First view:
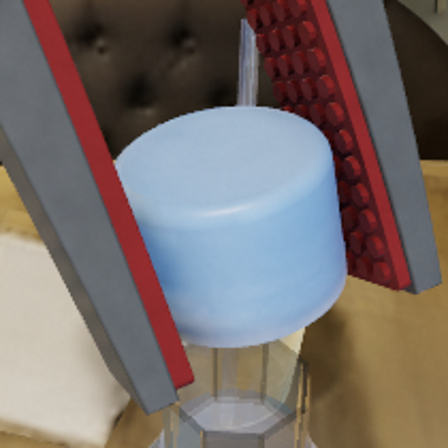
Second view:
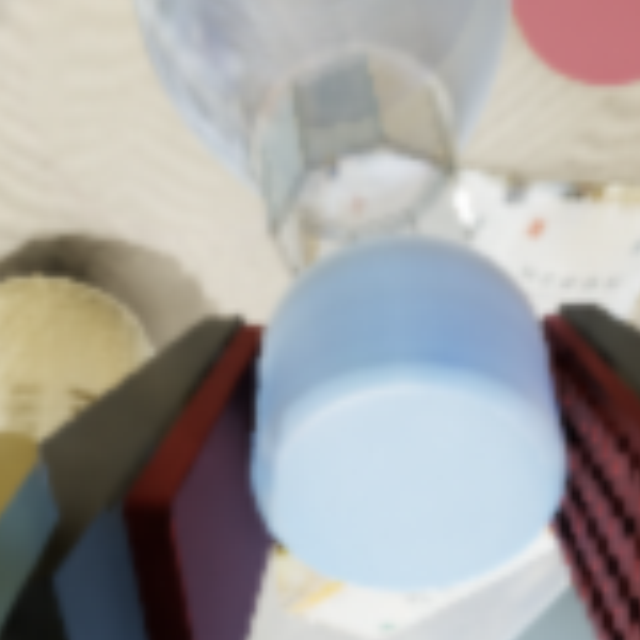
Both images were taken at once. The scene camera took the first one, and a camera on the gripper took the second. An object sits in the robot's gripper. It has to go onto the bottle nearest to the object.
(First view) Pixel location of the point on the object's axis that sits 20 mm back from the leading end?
(219, 167)

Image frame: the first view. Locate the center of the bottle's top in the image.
(237, 381)

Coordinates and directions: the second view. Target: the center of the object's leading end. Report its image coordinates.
(403, 361)

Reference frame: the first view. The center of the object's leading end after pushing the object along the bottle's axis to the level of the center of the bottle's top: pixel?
(239, 381)

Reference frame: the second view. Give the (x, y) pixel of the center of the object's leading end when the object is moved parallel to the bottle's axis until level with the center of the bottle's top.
(376, 237)

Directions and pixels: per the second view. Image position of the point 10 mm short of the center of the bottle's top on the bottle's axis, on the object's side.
(384, 288)

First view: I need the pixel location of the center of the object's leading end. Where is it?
(241, 281)

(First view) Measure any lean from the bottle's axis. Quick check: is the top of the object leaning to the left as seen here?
Yes.

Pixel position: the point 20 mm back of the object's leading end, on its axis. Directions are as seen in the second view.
(410, 483)

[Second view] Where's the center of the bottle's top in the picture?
(374, 236)

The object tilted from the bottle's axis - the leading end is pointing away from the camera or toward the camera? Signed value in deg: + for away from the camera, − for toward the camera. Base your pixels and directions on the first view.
-4

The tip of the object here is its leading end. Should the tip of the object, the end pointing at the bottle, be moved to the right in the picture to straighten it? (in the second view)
No

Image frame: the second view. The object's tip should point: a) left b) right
a

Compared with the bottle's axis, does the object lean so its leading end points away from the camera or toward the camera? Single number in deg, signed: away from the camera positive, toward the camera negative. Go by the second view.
9

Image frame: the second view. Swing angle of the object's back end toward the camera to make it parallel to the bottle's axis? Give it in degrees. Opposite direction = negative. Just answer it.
-9
